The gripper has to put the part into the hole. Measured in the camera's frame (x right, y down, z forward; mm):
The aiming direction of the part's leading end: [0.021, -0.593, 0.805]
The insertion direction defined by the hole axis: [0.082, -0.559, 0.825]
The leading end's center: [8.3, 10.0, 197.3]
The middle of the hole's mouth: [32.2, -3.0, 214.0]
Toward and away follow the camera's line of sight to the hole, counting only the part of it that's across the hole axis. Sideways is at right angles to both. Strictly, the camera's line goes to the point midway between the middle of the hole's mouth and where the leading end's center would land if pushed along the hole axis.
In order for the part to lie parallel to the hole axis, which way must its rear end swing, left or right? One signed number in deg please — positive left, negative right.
3
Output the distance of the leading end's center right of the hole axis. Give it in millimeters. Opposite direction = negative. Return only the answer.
-22
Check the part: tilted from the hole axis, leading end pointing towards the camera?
yes
